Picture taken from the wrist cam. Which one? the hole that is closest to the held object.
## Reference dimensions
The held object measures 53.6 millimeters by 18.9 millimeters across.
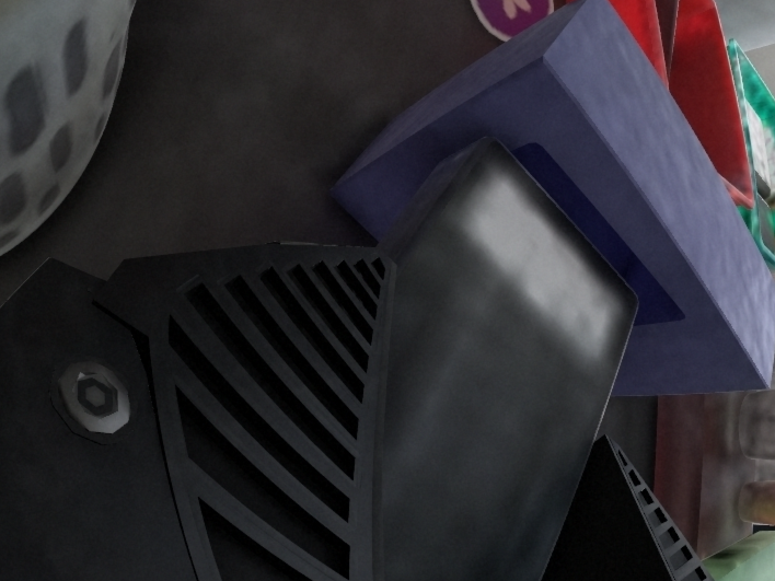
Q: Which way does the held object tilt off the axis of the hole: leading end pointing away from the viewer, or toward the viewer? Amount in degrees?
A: away, 1°
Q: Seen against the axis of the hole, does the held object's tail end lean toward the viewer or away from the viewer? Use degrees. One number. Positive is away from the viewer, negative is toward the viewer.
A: -1
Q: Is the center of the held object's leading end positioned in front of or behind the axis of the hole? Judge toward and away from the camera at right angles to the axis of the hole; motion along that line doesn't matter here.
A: in front
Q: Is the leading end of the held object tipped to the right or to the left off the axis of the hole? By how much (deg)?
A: 0°
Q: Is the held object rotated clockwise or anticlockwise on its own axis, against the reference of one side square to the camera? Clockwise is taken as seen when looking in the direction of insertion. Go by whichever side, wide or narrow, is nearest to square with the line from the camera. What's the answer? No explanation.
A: clockwise
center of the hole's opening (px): (584, 250)
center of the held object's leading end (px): (547, 230)
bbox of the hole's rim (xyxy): [471, 145, 680, 328]
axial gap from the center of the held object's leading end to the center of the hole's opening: 2 mm
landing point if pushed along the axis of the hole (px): (550, 224)
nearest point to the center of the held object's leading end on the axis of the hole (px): (582, 255)
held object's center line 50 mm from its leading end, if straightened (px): (448, 434)
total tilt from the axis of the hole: 1°
